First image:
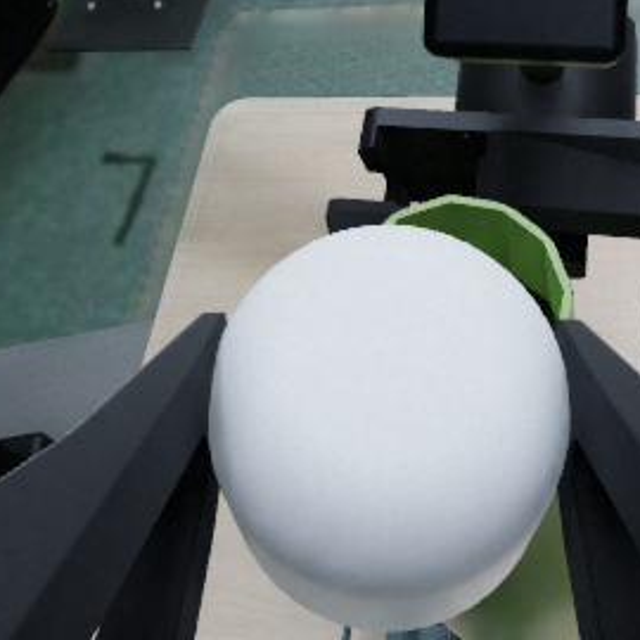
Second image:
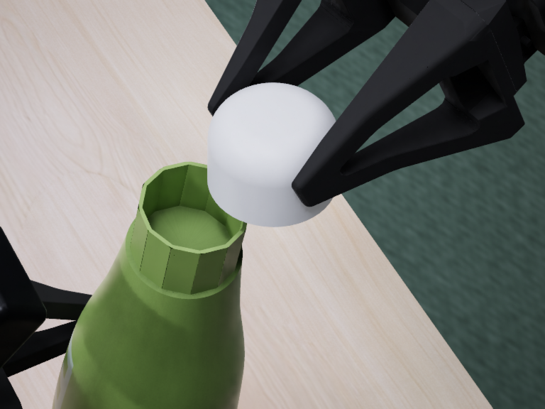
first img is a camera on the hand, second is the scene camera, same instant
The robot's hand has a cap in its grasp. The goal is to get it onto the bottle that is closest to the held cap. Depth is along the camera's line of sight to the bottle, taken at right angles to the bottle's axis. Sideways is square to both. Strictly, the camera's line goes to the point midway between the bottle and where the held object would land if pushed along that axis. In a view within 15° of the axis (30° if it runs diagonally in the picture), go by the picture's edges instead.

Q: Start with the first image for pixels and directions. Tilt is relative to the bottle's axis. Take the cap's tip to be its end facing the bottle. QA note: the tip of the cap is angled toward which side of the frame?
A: Left

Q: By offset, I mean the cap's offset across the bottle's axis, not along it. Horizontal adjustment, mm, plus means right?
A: 17.5 mm

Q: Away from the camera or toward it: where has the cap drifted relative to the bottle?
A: Toward it

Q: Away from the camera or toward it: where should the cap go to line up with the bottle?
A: Away from it
